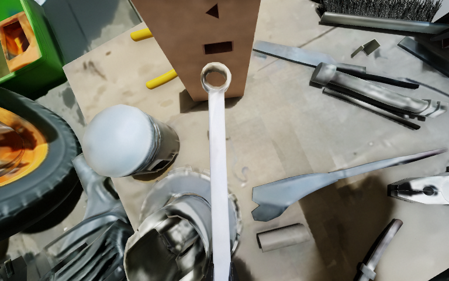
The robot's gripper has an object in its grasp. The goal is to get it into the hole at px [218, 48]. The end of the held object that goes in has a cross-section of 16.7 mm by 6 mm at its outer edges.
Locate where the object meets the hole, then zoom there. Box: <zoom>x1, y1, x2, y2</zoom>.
<zoom>110, 0, 370, 260</zoom>
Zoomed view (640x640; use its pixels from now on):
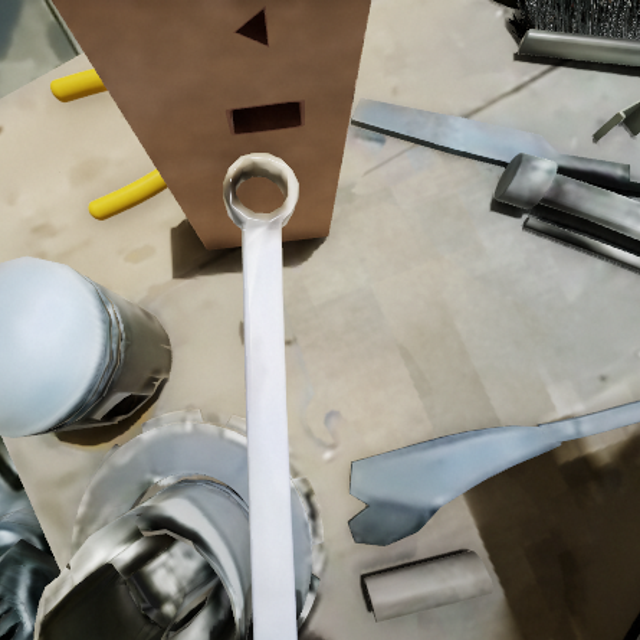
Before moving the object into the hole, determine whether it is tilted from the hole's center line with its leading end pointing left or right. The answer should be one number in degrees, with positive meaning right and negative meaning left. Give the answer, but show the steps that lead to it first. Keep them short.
Leading end at (260, 160)
50 mm back along its center line: (266, 380)
If it were straight, that would be at (281, 379)
The difference has a component of 15.8 px left
At about 4.74 px/mm, that's 15.8 / 4.74 = 3.3 mm
Its back end leans asin(3.3 / 50) = 4° that way, so its leading end points right
So: 4
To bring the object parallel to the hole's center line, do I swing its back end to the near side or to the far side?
near side
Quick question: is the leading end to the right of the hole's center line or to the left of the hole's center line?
left
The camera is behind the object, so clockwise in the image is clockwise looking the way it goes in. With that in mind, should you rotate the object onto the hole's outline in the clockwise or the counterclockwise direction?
Rotate it in the counterclockwise direction.
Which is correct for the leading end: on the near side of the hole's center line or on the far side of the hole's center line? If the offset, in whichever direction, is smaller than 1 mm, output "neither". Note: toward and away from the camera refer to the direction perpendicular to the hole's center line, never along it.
near side
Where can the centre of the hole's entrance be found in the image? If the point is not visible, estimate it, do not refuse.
(266, 118)
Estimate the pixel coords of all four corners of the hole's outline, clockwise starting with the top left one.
(228, 110), (301, 100), (301, 126), (234, 134)
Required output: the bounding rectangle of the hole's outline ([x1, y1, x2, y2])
[228, 100, 301, 134]
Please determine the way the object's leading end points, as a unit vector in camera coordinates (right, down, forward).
[-0.03, -1.00, 0.09]
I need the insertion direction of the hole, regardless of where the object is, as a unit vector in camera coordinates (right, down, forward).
[-0.10, -0.98, 0.15]
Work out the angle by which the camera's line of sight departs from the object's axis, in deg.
57
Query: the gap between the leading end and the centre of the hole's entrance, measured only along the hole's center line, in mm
22.5
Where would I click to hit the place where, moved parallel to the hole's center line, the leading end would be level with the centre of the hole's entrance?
(251, 74)
